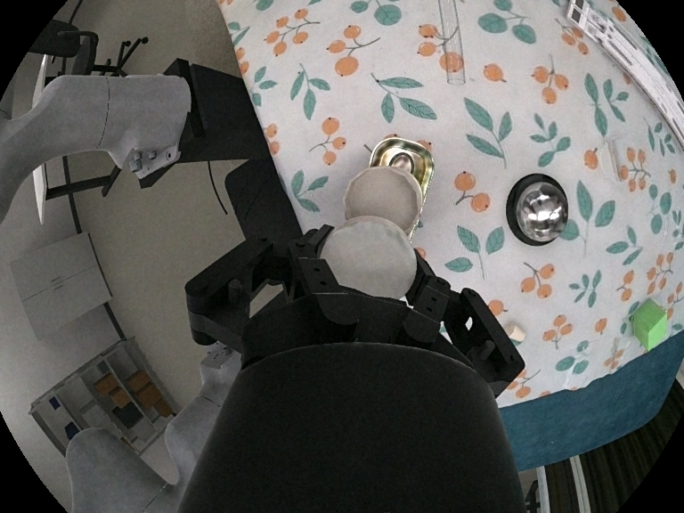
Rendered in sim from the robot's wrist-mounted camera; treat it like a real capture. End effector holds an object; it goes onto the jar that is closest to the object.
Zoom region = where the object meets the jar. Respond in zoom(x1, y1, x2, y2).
zoom(220, 60, 510, 350)
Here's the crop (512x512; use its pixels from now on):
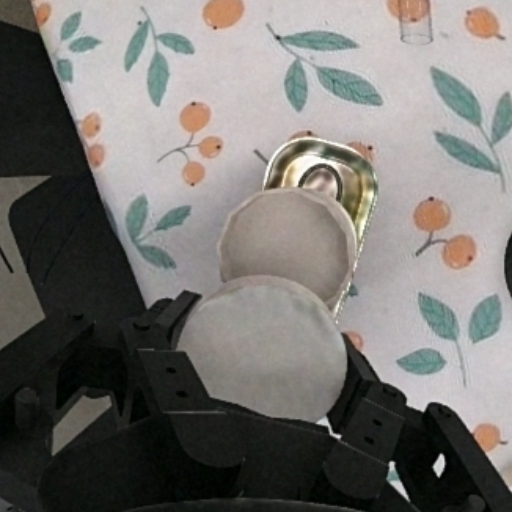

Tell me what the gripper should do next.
Tilt the object's back end 14.1° left and 2.5° up in the image, pivoting on its leading end. Move the object 4.0 mm right and 31.2 mm up in the image. Then slide it straight on.
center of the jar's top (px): x=283, y=257
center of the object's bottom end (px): x=260, y=354
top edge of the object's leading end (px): x=263, y=274
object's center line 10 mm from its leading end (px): x=261, y=367
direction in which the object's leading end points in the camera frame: [0.07, -0.38, 0.92]
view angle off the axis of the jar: 12.7°

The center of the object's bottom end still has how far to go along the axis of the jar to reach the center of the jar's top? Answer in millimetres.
Unclear when looking along the axis: probably 7 to 24 mm. A look from the side would settle it.
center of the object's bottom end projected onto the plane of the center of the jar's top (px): x=269, y=341
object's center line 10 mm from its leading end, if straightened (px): x=253, y=365
